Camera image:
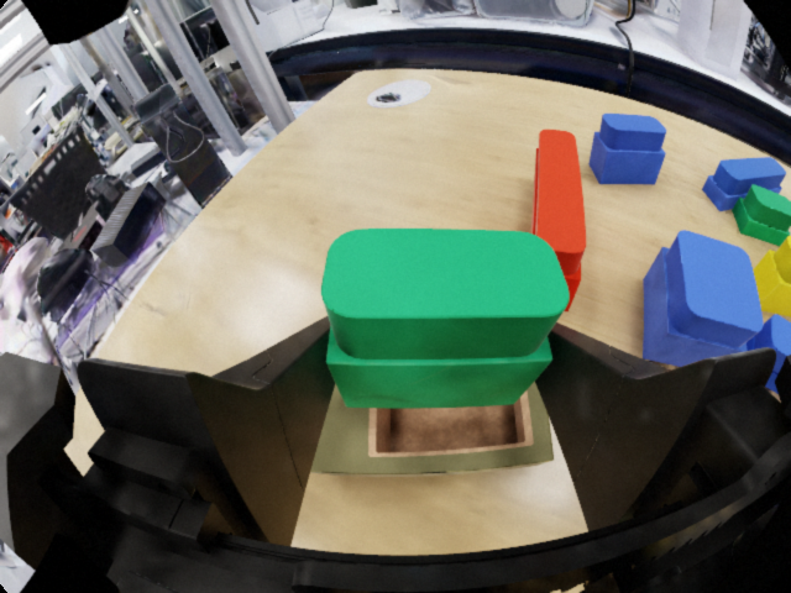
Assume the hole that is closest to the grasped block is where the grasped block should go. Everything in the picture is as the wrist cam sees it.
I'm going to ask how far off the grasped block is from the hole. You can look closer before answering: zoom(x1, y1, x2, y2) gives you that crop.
zoom(290, 180, 590, 480)
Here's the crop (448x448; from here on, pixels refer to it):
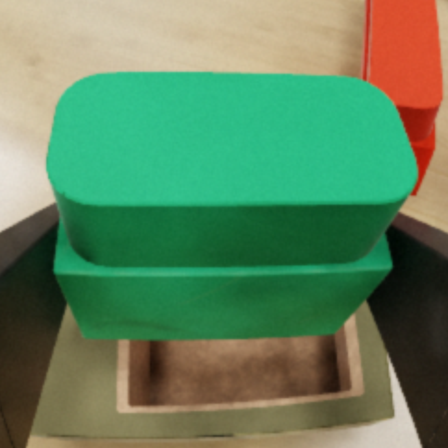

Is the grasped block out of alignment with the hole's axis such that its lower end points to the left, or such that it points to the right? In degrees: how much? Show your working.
Lower end at (209, 282)
50 mm back along its center line: (232, 161)
If it were straight, that would be at (169, 184)
The difference has a component of 63.0 px to the right
At about 5.85 px/mm, that's 63.0 / 5.85 = 10.8 mm
Its rear end leans asin(10.8 / 50) = 12° that way, so its lower end points to the left
=> Left, 12 degrees

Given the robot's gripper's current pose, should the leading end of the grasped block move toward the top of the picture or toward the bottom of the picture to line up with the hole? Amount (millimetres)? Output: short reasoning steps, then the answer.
Lower end at (209, 282), hole at (235, 344)
Gap along the axis ≈ 33.2 mm
Pushed straight in, it lands at (223, 316)
Its miss has a component of 29.8 px toward the top of the picture
Scale that way ≈ 3.06 px/mm
Offset = 29.8 / 3.06 = 9.7 mm
=> Down, 9.7 mm

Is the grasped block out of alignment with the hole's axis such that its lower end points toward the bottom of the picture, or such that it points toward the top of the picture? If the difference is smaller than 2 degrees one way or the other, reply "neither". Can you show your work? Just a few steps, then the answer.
Lower end at (209, 282)
50 mm back along its center line: (232, 161)
If it were straight, that would be at (169, 184)
The difference has a component of 19.4 px toward the top of the picture
At about 4.98 px/mm, that's 19.4 / 4.98 = 3.9 mm
Its rear end leans asin(3.9 / 50) = 4° that way, so its lower end points toward the bottom of the picture
=> Down

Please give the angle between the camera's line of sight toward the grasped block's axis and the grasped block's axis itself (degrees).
25 degrees
